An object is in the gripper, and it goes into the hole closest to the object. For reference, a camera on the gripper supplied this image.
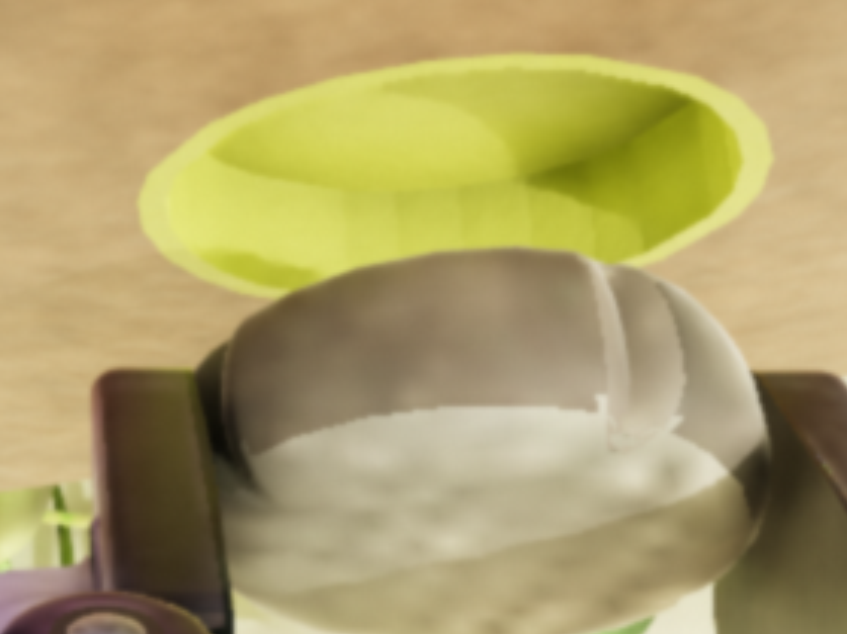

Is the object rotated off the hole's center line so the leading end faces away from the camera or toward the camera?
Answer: Away
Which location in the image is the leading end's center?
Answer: (452, 367)
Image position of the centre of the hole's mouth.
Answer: (450, 195)
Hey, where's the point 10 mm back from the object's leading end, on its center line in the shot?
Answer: (465, 486)
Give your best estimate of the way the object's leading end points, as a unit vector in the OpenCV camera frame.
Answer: [0.00, -0.82, 0.58]
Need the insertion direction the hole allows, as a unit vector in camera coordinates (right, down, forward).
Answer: [-0.02, -0.92, 0.40]
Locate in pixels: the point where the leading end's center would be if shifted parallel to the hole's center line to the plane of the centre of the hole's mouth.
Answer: (436, 197)
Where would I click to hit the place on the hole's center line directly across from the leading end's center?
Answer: (465, 365)
